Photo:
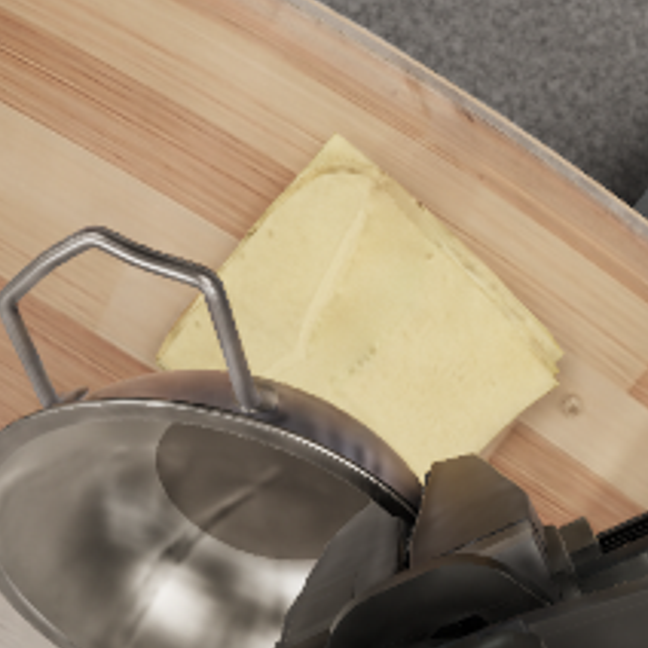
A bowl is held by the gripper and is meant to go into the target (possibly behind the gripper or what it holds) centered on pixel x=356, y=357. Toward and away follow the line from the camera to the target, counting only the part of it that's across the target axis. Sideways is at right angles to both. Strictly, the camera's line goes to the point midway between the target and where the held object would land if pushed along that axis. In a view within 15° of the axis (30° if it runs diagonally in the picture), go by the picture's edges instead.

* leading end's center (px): (261, 483)
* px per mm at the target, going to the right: 2.9
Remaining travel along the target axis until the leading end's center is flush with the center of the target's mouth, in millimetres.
Hard to tell from this far: about 118 to 152 mm. A closer look would help.
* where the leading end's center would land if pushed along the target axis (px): (360, 304)
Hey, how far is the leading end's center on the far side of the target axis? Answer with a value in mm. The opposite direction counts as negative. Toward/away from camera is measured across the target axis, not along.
-17.7
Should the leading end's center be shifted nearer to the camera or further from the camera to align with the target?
further
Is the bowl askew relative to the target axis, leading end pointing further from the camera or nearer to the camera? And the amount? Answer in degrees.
21° nearer
